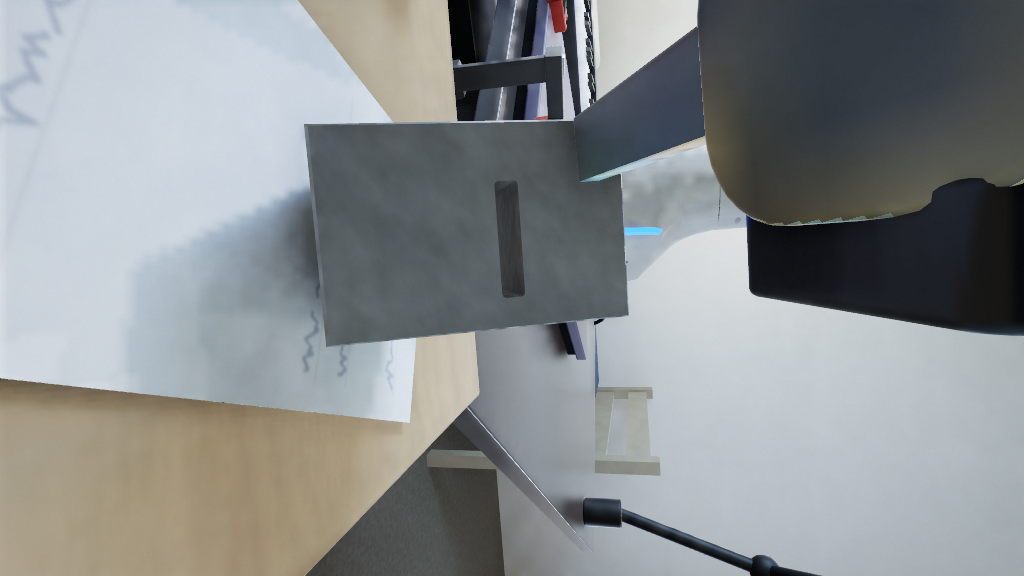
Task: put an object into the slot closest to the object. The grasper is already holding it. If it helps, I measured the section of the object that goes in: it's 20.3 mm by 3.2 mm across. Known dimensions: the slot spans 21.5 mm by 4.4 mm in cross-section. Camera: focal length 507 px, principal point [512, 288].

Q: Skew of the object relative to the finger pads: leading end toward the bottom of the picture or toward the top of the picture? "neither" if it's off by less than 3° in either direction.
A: neither

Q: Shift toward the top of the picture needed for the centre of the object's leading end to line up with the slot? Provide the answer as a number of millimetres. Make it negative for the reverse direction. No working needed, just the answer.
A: -11.2

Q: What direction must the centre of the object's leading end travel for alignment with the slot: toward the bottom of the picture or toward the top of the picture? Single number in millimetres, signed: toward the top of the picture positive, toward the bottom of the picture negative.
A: -11.2

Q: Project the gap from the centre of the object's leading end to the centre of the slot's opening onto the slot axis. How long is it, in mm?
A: Can't tell exactly from nearly end-on: roughly 18 to 29 mm. A side view would settle it.
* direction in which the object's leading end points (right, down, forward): [-0.21, -0.07, 0.97]

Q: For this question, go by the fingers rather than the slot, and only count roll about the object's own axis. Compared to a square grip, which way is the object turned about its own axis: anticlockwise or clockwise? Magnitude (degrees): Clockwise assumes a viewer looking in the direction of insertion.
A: 2° anticlockwise
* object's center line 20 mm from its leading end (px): [661, 108]

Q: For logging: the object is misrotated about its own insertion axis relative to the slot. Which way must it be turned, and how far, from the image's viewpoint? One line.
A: clockwise 2 degrees

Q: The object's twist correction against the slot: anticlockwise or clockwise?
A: The twist correction is clockwise.
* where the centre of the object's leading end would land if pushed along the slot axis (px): [535, 178]
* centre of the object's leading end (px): [586, 149]
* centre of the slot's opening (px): [509, 239]
